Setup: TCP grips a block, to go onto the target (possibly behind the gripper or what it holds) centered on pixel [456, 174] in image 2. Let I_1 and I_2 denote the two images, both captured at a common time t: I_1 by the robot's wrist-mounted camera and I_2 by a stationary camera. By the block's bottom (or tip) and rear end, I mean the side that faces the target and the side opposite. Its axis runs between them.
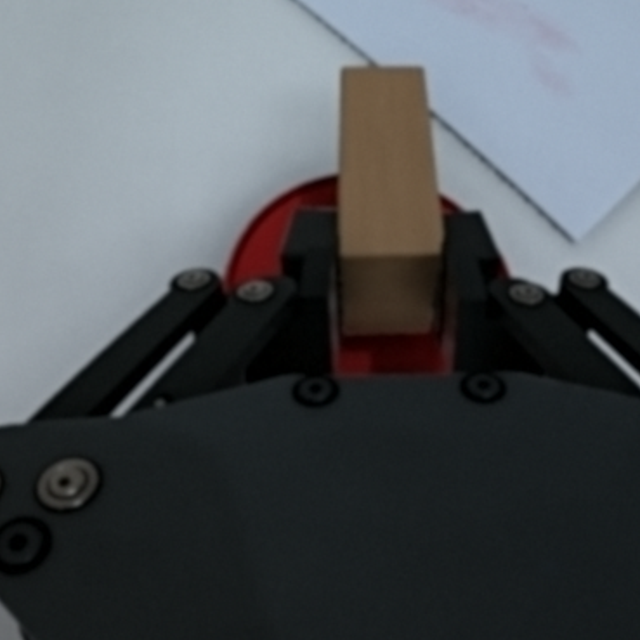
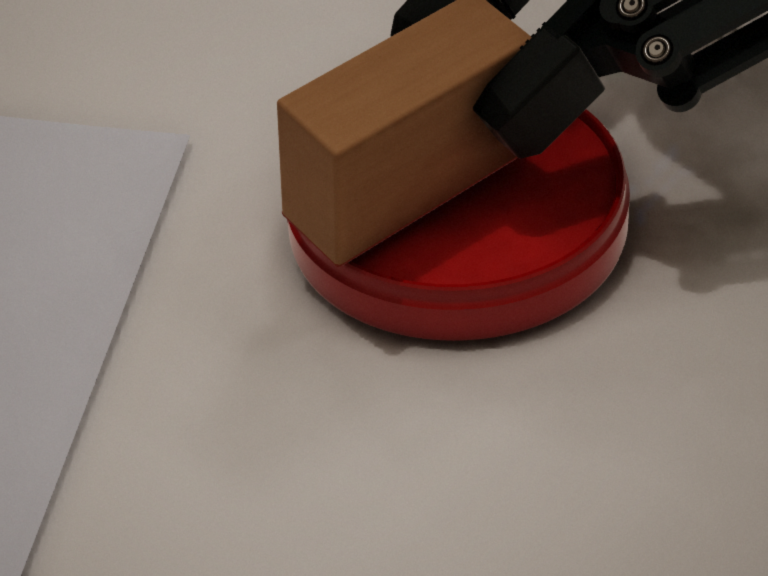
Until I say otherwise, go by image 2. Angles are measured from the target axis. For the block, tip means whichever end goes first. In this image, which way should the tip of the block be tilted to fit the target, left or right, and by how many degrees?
Right, 4 degrees
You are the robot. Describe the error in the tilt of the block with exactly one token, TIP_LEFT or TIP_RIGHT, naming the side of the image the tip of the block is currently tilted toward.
TIP_LEFT
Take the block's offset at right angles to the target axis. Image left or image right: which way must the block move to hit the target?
Image right
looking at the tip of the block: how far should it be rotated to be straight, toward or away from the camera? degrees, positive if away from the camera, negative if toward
-7°
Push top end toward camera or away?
away
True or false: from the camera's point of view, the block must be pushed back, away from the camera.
True
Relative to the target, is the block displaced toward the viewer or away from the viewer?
Toward the viewer
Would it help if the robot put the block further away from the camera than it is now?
Yes
